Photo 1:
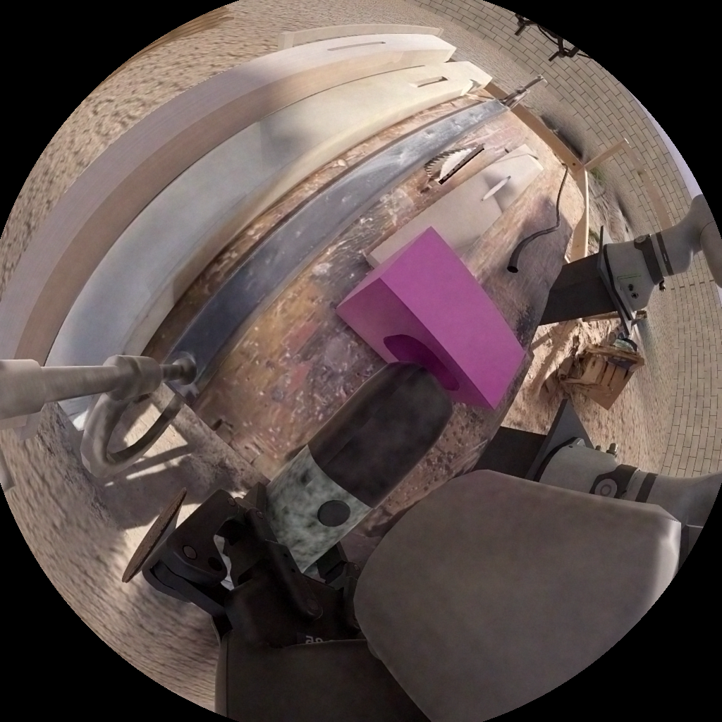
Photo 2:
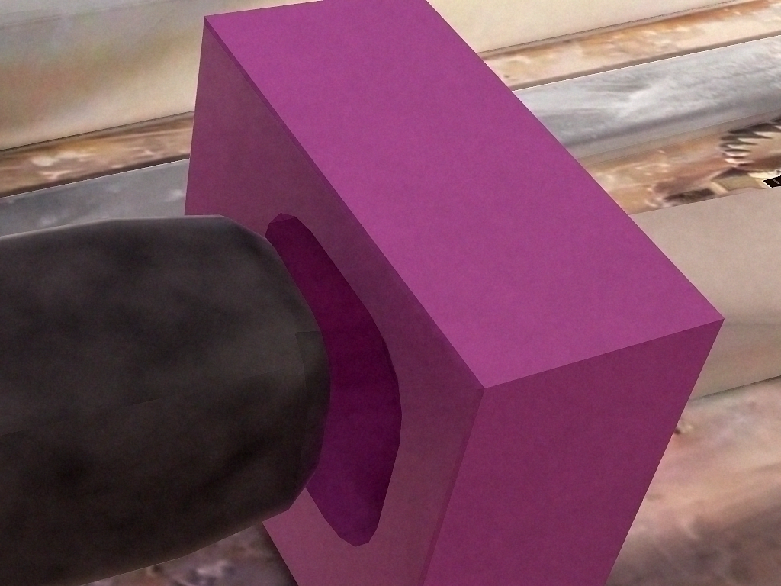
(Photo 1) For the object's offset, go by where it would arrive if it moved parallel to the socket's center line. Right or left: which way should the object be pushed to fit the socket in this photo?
It should be pushed to the left.

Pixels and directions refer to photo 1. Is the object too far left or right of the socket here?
right

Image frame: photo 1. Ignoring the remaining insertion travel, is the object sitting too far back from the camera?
No.

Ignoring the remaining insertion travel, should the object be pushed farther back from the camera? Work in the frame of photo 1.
Yes.

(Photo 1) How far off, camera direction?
11.8 mm too close to the camera.

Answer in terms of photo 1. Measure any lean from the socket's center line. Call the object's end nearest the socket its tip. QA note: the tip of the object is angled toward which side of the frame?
Right

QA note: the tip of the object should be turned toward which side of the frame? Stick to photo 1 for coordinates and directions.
Left

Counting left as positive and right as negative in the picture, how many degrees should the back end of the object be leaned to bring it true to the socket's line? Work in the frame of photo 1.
-4°
